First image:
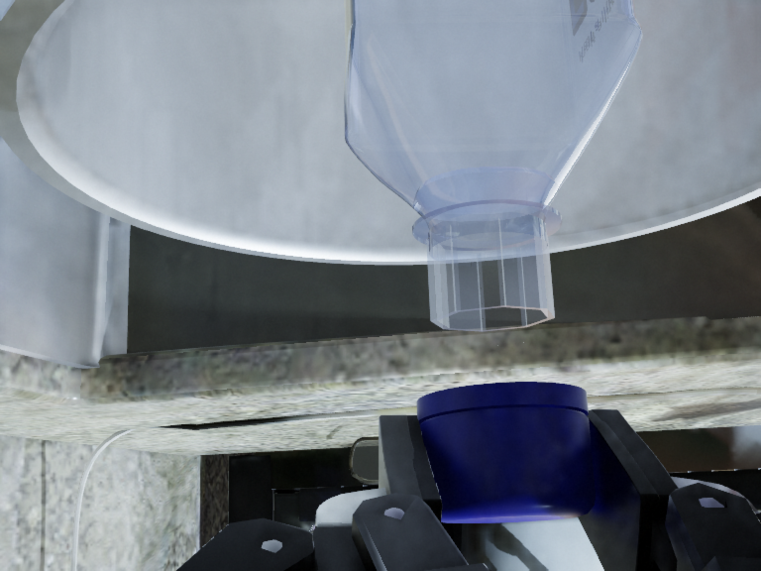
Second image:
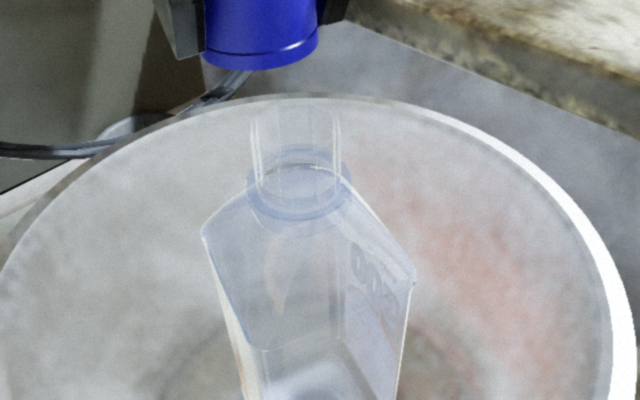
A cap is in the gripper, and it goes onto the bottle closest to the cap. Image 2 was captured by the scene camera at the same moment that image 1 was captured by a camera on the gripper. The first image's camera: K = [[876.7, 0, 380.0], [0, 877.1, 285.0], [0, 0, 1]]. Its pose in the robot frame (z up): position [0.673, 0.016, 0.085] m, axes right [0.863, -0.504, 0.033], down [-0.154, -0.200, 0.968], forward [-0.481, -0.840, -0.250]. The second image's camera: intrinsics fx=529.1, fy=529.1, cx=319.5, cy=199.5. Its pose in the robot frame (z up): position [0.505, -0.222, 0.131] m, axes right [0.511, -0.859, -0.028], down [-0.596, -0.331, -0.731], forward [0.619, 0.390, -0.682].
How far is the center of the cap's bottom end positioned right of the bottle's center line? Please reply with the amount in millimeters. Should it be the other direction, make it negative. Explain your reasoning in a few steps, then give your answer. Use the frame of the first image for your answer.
Leading end at [500, 398], bottle at [493, 319]
Gap along the axis ≈ 18.4 mm
Pushed straight on, it lands at [494, 303]
Its miss has a component of 2.1 px right
Scale that way ≈ 5.0 px/mm
Offset = 2.1 / 5.0 = 0.4 mm
Answer: 0.4

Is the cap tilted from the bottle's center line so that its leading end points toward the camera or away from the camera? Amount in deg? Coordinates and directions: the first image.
3° away

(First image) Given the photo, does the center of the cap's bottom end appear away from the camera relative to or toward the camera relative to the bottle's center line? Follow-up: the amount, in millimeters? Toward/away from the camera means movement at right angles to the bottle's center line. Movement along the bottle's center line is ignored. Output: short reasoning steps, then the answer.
The first image: leading end at [500, 398], bottle at [493, 319]
The second image: leading end at [259, 43], bottle at [295, 126]
Let g be the gap along the axis, d the offset away from the first image's camera, and s the offset to the right in the first image
s ≈ 0.4 mm
In the first image it looks 14.8 mm out along the axis: 0.98 g + 0.21 d = 14.8
In the second image it looks 22.6 mm out along the axis: 0.82 g - 0.48 d + 0.31 s = 22.6
Solving: g = 18.4 mm, d = -15.4 mm
Answer: 15.4 mm toward

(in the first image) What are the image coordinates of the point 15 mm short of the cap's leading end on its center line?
[506, 480]

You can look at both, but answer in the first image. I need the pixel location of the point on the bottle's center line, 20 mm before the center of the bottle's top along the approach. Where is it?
[499, 415]

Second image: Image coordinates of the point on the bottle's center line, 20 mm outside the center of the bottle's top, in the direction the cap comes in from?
[290, 60]

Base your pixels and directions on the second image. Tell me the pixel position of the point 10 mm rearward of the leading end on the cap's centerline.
[254, 6]

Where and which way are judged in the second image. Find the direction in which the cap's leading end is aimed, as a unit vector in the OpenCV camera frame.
[0.06, 0.76, 0.64]

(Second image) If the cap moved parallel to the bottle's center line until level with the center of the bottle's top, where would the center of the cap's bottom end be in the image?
[266, 102]
